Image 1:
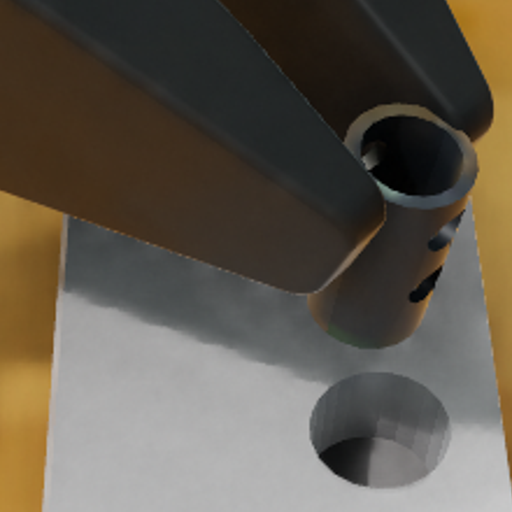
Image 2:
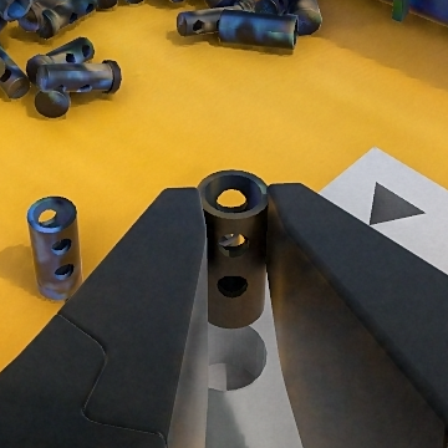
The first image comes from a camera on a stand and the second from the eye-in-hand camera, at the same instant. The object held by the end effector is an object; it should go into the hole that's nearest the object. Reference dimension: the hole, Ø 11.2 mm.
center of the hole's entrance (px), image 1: (381, 428)
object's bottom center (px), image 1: (365, 302)
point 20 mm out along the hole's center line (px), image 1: (410, 285)
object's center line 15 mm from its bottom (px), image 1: (404, 183)
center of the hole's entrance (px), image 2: (225, 353)
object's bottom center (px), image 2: (230, 304)
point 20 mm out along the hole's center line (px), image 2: (227, 257)
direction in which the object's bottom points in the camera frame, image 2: [0.01, 0.84, 0.54]
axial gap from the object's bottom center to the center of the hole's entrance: 15.0 mm
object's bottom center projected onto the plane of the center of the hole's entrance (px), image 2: (228, 374)
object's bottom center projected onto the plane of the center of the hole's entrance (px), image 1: (348, 408)
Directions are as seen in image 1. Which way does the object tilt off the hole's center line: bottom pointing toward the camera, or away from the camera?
away
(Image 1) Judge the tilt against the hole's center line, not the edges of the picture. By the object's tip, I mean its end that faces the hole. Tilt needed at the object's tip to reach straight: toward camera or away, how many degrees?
Toward, 3°
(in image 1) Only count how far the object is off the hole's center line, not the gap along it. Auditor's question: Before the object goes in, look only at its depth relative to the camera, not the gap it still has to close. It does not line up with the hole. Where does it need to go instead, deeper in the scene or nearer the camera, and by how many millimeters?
Nearer the camera, 1.5 mm
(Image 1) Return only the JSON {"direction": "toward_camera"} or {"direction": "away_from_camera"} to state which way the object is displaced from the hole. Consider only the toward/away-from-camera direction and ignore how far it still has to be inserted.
{"direction": "away_from_camera"}
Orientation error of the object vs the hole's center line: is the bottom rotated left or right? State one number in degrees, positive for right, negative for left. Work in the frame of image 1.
-5
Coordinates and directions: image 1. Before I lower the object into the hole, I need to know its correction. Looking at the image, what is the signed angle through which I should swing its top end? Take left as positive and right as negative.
5°
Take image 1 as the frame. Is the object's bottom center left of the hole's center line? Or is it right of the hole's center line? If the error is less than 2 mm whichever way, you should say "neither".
left
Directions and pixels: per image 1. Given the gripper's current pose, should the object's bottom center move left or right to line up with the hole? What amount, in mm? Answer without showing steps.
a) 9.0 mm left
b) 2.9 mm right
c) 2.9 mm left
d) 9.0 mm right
b
